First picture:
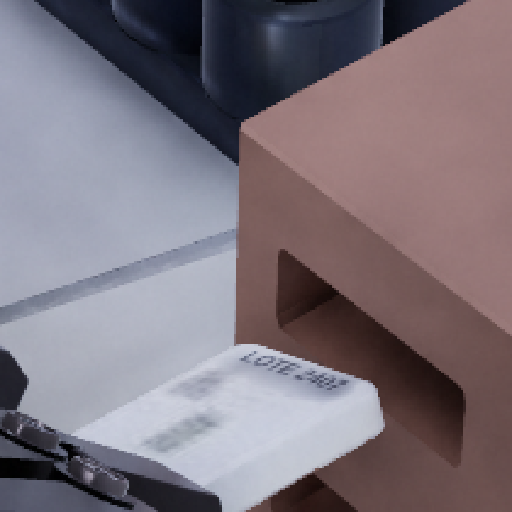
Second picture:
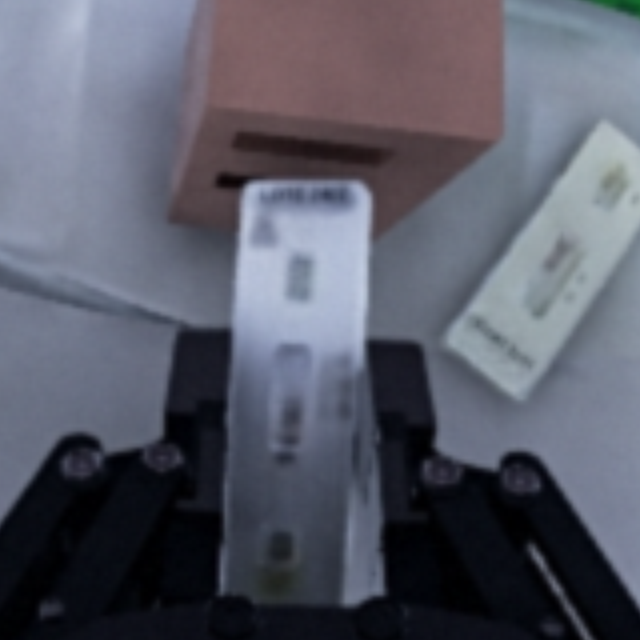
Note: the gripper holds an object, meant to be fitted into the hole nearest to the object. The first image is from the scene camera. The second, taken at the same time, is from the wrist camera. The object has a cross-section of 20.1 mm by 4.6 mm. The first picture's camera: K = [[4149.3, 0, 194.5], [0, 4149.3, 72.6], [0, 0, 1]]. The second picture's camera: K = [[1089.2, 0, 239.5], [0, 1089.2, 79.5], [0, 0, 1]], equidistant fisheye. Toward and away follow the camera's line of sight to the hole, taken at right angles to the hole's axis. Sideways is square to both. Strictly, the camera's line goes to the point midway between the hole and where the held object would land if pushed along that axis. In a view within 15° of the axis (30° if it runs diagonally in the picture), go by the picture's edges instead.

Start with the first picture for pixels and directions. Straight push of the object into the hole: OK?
Not yet. Turn the object 21.8 deg clockwise, as seen from its rear end. Then guide it straight in.
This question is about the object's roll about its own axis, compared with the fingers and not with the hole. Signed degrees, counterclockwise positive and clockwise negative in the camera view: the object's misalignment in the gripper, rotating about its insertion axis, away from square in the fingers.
15.1°
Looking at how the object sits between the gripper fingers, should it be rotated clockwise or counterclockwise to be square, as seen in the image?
Clockwise
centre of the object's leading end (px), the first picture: (317, 382)
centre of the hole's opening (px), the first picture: (368, 357)
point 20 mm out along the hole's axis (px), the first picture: (202, 453)
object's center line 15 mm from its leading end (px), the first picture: (193, 451)
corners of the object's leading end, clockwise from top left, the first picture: (244, 337), (383, 383), (393, 429), (254, 381)
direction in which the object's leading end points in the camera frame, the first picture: [0.76, -0.37, 0.53]
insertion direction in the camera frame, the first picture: [0.76, -0.40, 0.51]
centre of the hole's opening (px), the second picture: (312, 149)
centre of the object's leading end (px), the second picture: (307, 184)
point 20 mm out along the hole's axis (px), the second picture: (303, 272)
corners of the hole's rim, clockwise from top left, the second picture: (237, 130), (397, 150), (381, 166), (229, 148)
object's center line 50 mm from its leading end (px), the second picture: (285, 503)
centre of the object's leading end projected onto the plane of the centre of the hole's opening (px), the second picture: (309, 149)
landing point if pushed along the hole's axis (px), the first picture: (365, 354)
